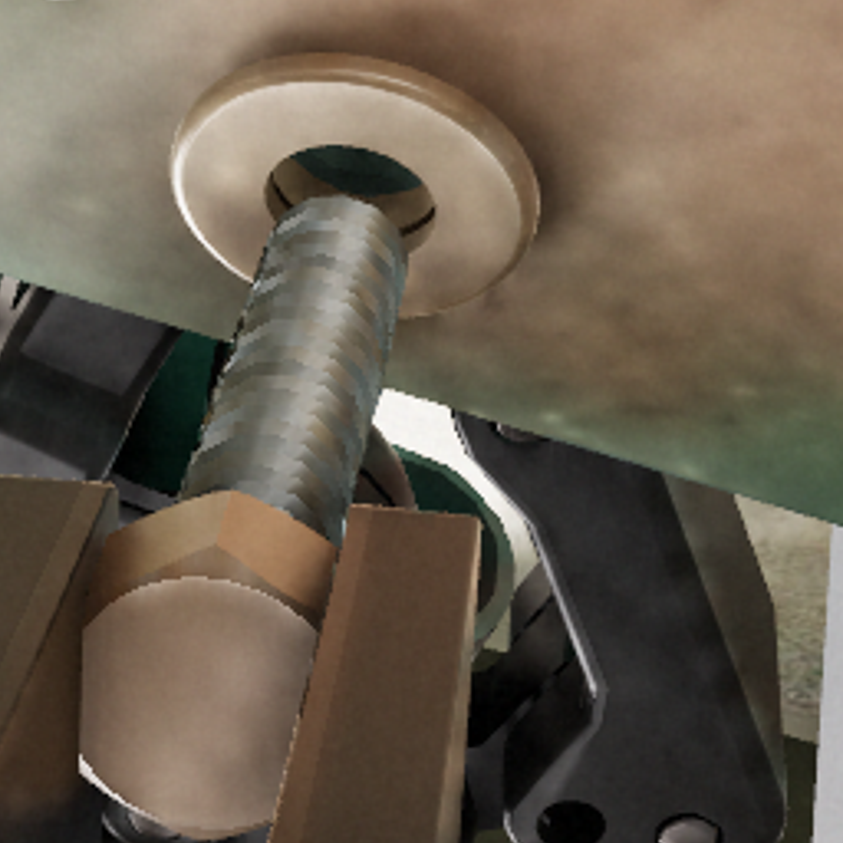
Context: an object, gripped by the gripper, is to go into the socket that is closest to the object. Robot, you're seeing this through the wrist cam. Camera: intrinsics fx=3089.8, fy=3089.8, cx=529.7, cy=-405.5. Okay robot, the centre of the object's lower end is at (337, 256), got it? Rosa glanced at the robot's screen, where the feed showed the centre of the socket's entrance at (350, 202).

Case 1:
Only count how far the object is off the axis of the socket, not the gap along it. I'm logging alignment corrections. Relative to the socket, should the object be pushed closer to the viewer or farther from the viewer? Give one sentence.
It should be pushed farther from the viewer.
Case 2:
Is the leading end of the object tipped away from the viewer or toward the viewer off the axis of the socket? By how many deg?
22° away
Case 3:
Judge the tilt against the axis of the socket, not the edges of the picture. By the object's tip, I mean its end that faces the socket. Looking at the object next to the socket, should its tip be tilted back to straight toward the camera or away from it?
Its tip should be tilted back toward the camera.
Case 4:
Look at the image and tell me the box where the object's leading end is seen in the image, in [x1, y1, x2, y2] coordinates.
[266, 190, 409, 321]
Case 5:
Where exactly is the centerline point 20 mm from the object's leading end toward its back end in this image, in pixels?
(289, 421)
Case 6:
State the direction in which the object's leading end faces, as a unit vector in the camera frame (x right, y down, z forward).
[0.08, -0.26, 0.96]
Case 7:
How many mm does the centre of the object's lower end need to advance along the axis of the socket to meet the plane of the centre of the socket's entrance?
5 mm
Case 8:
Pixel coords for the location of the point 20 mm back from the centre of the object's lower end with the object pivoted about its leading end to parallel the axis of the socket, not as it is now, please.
(275, 523)
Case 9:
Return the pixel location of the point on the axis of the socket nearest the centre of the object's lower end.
(336, 263)
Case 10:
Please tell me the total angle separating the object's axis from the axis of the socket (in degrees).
22
